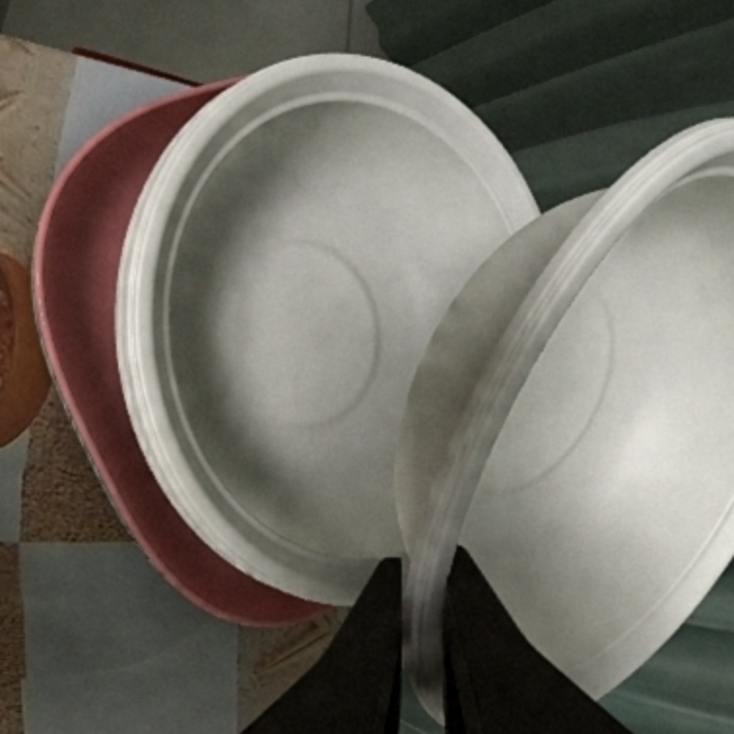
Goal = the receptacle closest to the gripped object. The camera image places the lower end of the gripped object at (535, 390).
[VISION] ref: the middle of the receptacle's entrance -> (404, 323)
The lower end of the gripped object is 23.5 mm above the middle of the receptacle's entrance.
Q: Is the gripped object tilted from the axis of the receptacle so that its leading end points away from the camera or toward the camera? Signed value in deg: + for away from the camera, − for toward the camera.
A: 3
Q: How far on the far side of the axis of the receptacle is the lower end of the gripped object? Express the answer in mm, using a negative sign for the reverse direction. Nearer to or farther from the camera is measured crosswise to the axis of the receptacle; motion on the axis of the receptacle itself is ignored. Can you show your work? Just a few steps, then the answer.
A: Leading end at (535, 390), receptacle at (404, 323)
Gap along the axis ≈ 23.5 mm
Pushed straight in, it lands at (463, 390)
Its miss has a component of 55.6 px away from the camera
Scale that way ≈ 2.84 px/mm
Offset = 55.6 / 2.84 = 19.6 mm
So: 19.6
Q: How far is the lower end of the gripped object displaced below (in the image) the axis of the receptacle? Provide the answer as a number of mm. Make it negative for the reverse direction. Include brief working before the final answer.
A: Leading end at (535, 390), receptacle at (404, 323)
Gap along the axis ≈ 23.5 mm
Pushed straight in, it lands at (463, 390)
Its miss has a component of 69.6 px down in the image
Scale that way ≈ 4.0 px/mm
Offset = 69.6 / 4.0 = 17.4 mm
So: 17.4
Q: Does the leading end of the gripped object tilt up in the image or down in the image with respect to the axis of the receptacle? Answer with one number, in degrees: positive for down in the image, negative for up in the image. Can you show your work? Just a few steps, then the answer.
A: Leading end at (535, 390)
30 mm back along its center line: (635, 443)
If it were straight, that would be at (647, 388)
The difference has a component of 54.4 px down in the image
At about 4.72 px/mm, that's 54.4 / 4.72 = 11.5 mm
Its tail end leans asin(11.5 / 30) = 23° that way, so its leading end points up in the image
So: -23
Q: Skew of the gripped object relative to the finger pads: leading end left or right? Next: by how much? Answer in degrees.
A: left, 37°
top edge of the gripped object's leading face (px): (576, 228)
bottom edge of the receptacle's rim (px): (415, 581)
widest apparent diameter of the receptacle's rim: 515 px
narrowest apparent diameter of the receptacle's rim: 401 px
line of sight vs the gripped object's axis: 55°
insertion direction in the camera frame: [-0.63, 0.08, 0.77]
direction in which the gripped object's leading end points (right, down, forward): [-0.56, -0.31, 0.77]
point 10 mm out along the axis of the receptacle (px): (434, 320)
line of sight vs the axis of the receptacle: 42°
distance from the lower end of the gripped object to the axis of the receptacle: 26.2 mm
